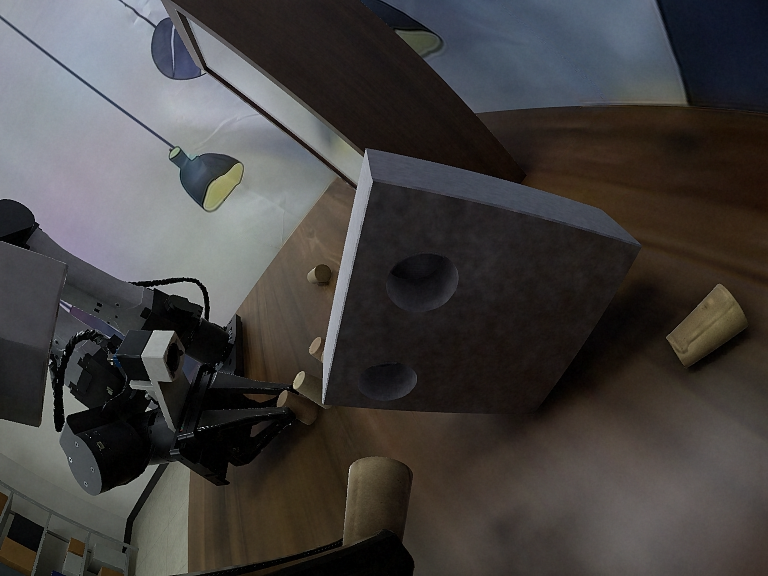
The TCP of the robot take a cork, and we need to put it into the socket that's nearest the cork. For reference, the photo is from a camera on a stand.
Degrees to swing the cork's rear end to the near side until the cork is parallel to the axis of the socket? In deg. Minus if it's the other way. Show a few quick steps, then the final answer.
If it were straight, the cork would be seen about 63° from end-on
It's seen about 58° from end-on
Its rear end leans 63 - 58 = 5° to the near side, so its leading end points to the far side
Answer: -5
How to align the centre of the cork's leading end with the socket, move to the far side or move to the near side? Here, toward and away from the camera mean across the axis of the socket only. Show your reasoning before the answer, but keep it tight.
Leading end at (380, 473), socket at (387, 382)
Gap along the axis ≈ 33.7 mm
Pushed straight in, it lands at (373, 396)
Its miss has a component of 11.9 px to the far side
Scale that way ≈ 1.66 px/mm
Offset = 11.9 / 1.66 = 7.2 mm
Answer: Near side
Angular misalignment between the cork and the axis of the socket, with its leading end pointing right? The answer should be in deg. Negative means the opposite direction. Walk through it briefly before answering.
Leading end at (380, 473)
20 mm back along its center line: (374, 526)
If it were straight, that would be at (386, 528)
The difference has a component of 11.8 px left
At about 3.33 px/mm, that's 11.8 / 3.33 = 3.5 mm
Its rear end leans asin(3.5 / 20) = 10° that way, so its leading end points right
Answer: 10
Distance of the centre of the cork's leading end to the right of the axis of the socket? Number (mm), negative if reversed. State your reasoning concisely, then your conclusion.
Leading end at (380, 473), socket at (387, 382)
Gap along the axis ≈ 33.7 mm
Pushed straight in, it lands at (373, 396)
Its miss has a component of 15.4 px left
Scale that way ≈ 2.65 px/mm
Offset = 15.4 / 2.65 = 5.8 mm
Answer: -5.8
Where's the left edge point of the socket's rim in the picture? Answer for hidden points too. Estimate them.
(357, 385)
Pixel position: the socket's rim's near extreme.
(385, 362)
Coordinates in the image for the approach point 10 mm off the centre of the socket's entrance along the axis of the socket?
(390, 403)
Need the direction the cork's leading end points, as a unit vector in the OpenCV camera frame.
[0.09, -0.51, 0.85]
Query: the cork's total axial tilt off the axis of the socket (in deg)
12°
